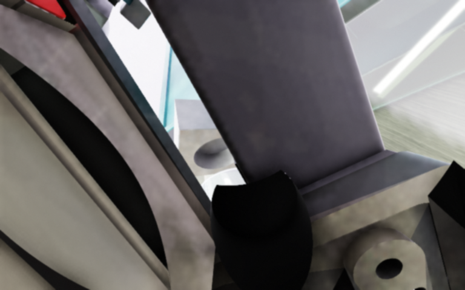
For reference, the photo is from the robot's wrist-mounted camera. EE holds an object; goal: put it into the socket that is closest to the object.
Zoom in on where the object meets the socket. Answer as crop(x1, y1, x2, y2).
crop(140, 70, 280, 210)
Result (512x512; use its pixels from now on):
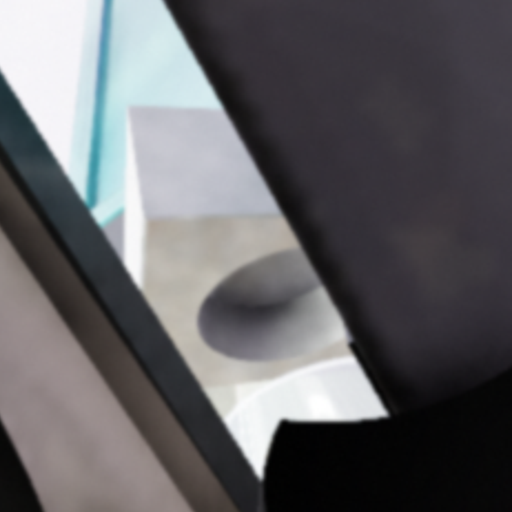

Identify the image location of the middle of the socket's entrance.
(293, 309)

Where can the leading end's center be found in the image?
(324, 415)

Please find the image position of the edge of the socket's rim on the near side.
(276, 252)

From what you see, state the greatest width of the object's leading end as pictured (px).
215 px

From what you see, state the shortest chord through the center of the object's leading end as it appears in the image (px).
94 px

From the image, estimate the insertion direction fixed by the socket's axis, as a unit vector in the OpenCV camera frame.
[-0.28, -0.76, 0.58]

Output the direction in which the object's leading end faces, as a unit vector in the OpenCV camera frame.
[-0.28, -0.75, 0.60]

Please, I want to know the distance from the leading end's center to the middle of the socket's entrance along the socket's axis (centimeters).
3.00 cm

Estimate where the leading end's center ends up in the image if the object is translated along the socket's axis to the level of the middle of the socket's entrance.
(285, 287)

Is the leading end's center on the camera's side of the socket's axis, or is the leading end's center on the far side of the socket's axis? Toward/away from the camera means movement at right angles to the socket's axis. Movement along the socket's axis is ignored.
Camera's side

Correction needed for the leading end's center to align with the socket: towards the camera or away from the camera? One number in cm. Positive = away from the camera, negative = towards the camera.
0.87
